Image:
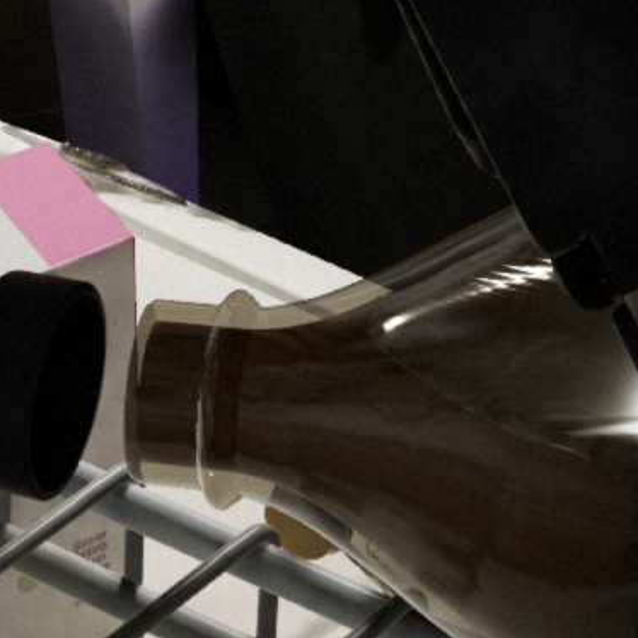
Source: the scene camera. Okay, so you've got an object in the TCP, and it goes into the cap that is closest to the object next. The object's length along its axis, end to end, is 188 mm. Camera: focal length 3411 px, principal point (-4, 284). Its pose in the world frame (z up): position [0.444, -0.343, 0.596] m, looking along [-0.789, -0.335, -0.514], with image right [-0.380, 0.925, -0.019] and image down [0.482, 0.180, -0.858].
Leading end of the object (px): (140, 390)
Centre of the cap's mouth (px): (67, 392)
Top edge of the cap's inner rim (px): (87, 291)
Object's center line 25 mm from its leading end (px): (327, 408)
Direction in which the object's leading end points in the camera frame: [-0.97, -0.09, 0.22]
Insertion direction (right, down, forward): [-0.92, -0.18, 0.34]
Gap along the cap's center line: 9.8 mm
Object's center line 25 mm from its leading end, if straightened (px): (320, 426)
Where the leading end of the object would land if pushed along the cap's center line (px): (72, 376)
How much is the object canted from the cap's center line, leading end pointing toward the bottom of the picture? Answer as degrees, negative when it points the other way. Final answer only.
6
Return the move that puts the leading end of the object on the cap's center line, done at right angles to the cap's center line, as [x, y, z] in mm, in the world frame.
[1.8, 0.0, -1.4]
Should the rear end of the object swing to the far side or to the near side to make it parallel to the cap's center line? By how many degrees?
7° to the near side
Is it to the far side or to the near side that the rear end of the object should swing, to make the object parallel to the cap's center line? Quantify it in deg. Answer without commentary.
7° to the near side
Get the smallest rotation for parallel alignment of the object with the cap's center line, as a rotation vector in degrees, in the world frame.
[-1, 0, -9]
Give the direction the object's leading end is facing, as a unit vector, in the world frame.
[0.15, -0.99, -0.02]
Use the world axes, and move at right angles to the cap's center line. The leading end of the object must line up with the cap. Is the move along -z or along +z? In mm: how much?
1.4 mm -z
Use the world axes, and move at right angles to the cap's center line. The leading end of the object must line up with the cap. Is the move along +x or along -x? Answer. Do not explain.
+x
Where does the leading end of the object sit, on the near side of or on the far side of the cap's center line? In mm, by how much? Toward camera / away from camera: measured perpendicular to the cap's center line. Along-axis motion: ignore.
0.7 mm to the far side
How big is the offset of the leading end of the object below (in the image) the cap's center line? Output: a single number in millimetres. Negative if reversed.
-2.2
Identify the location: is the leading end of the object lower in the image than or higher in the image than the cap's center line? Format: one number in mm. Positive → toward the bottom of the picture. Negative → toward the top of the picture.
-2.2
